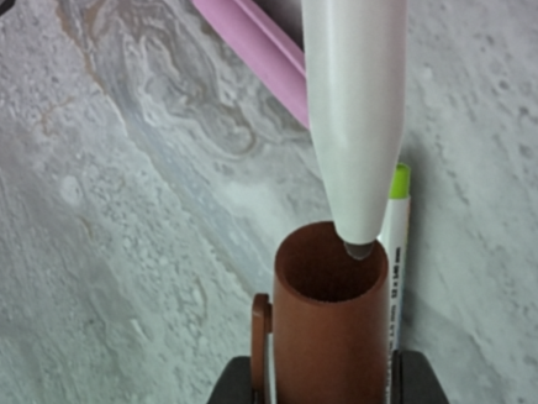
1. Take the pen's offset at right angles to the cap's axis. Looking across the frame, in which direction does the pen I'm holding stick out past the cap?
To the right.
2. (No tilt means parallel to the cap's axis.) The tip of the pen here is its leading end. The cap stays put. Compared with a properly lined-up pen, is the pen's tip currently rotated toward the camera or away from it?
The tip is rotated 14.0° toward the camera.
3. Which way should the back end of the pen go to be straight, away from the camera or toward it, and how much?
Toward the camera, 14.0 degrees.
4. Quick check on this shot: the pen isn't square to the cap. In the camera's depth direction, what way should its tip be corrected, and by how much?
Away from the camera, 14.0°
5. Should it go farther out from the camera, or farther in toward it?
Farther out from the camera, 4 mm.
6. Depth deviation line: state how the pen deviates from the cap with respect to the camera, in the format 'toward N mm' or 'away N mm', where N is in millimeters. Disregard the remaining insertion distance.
toward 4 mm
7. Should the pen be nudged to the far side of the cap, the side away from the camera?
Yes
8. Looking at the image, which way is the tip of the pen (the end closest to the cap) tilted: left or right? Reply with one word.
right
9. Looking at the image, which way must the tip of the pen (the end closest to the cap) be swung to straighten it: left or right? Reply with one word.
left
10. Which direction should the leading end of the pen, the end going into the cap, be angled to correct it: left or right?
left
